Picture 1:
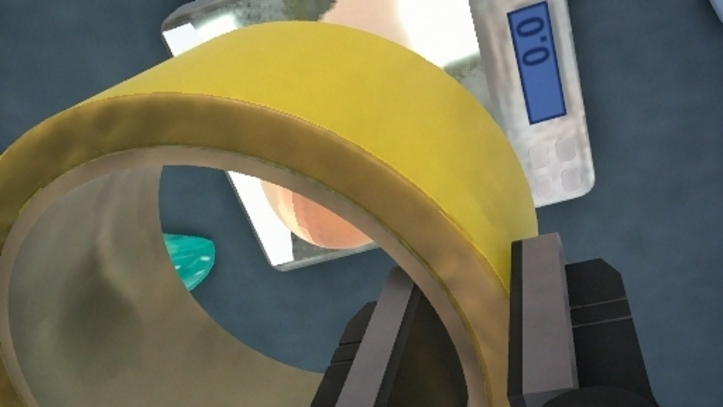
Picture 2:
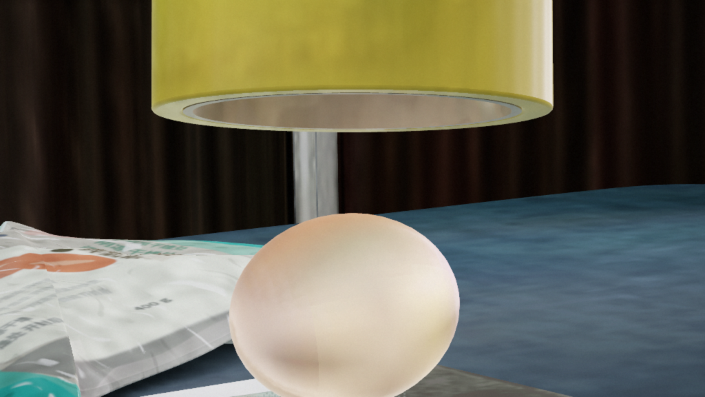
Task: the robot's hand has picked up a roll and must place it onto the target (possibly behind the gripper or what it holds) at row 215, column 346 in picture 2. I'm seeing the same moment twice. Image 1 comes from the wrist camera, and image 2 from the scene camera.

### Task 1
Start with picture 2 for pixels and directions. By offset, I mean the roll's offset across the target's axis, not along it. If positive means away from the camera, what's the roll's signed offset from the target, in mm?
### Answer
+1.5 mm

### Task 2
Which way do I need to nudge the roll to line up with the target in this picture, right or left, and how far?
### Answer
Left, 2.5 mm

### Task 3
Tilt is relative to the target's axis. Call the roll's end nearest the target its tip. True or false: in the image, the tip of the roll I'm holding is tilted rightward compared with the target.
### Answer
False

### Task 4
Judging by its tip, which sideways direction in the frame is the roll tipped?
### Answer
Left

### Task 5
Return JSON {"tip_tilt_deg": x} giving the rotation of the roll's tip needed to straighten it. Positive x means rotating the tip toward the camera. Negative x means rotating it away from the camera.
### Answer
{"tip_tilt_deg": -11}

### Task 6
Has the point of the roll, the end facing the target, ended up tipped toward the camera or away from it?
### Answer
Toward the camera

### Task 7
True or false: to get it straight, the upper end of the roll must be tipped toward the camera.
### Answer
True
